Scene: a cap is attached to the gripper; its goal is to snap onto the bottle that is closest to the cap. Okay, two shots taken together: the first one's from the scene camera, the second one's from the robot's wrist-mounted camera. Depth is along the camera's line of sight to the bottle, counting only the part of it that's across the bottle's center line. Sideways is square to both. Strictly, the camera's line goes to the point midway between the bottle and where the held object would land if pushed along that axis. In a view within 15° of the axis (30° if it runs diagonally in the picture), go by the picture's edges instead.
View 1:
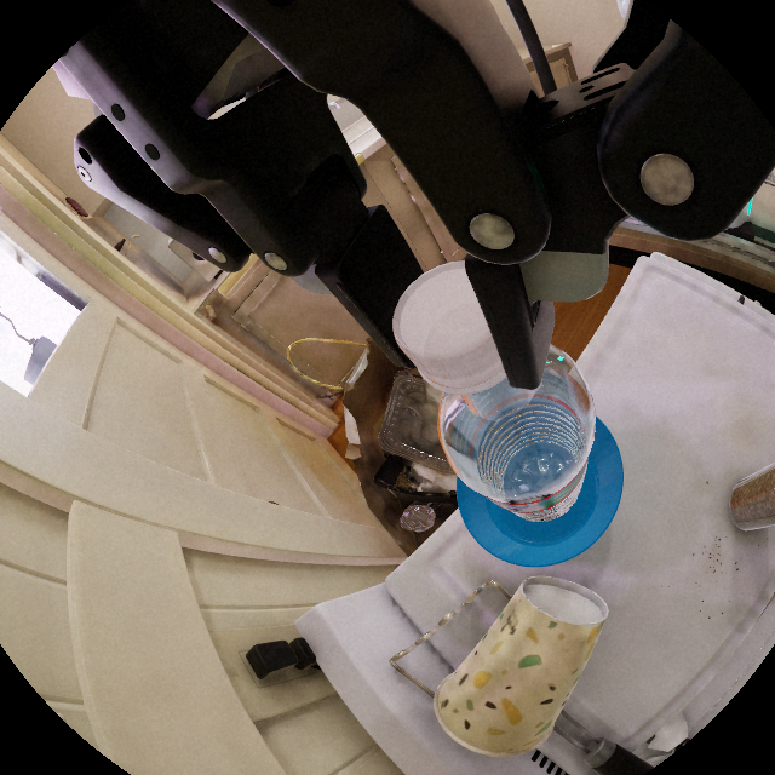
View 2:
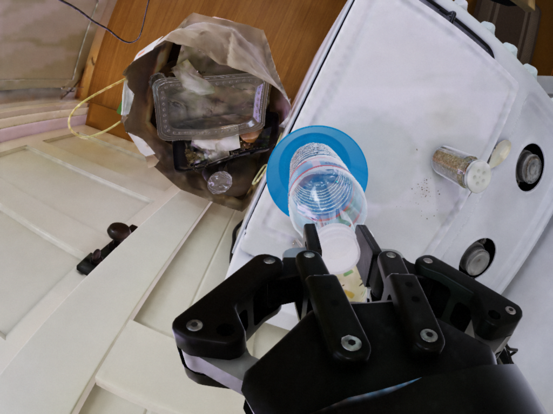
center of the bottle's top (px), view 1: (487,352)
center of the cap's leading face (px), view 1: (468,341)
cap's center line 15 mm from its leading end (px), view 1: (446,303)
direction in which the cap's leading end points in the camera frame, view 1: [0.50, 0.41, 0.77]
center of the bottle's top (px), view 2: (337,236)
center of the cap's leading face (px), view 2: (334,243)
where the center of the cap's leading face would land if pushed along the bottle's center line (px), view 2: (332,238)
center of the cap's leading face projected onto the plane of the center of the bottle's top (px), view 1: (476,355)
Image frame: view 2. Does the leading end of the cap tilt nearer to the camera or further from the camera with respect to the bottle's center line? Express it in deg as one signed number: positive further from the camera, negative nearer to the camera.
-2
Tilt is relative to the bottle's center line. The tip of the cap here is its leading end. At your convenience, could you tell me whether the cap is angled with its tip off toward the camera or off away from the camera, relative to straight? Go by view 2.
Toward
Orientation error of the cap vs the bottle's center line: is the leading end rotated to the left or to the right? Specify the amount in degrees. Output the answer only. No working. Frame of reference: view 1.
right, 1°
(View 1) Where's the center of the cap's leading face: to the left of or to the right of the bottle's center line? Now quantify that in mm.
left, 3 mm
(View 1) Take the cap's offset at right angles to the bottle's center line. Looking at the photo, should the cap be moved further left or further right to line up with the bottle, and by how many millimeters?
Further right, 3 mm
